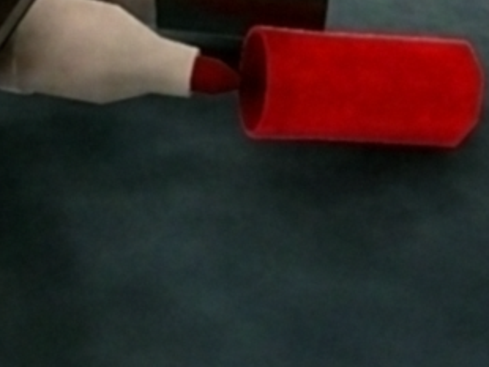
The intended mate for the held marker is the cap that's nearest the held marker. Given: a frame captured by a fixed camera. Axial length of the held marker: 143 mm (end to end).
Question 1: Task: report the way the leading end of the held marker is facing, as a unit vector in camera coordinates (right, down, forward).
[0.98, 0.20, 0.08]
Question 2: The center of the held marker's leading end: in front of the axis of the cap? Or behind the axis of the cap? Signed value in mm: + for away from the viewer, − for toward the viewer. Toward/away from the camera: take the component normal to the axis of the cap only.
-0.1
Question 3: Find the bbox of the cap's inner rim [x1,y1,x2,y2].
[239, 31, 266, 130]
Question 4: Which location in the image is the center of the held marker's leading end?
(239, 83)
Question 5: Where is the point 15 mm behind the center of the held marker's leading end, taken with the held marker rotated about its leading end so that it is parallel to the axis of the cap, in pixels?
(119, 76)
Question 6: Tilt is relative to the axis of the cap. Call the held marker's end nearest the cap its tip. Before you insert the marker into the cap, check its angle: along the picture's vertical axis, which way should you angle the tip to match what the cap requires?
Up
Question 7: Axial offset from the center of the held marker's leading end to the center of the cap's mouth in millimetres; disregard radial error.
1.7 mm
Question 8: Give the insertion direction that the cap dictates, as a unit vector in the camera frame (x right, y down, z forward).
[0.93, 0.02, 0.38]
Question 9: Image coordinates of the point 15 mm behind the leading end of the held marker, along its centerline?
(125, 58)
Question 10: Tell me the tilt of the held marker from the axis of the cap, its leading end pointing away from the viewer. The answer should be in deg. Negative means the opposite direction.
-19
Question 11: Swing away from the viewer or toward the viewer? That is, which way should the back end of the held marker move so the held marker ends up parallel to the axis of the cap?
toward
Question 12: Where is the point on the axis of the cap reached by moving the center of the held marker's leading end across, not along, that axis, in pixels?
(239, 81)
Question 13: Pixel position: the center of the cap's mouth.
(252, 81)
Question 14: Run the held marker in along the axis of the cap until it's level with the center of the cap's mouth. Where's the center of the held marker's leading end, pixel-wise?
(252, 83)
